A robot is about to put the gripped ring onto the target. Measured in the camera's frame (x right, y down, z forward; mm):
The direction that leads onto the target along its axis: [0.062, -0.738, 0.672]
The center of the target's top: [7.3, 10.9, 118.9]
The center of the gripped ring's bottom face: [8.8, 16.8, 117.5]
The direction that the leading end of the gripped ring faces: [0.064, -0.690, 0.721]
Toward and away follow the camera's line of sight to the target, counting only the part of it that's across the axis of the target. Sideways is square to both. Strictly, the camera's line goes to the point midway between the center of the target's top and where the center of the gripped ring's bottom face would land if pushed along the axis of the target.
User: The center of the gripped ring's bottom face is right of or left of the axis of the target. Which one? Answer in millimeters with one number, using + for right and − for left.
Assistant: 1.7
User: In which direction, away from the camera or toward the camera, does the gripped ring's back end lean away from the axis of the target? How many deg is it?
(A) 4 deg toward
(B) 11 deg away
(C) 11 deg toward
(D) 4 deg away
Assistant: A
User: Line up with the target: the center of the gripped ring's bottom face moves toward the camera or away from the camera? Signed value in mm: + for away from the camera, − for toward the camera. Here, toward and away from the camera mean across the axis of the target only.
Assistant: -3.0
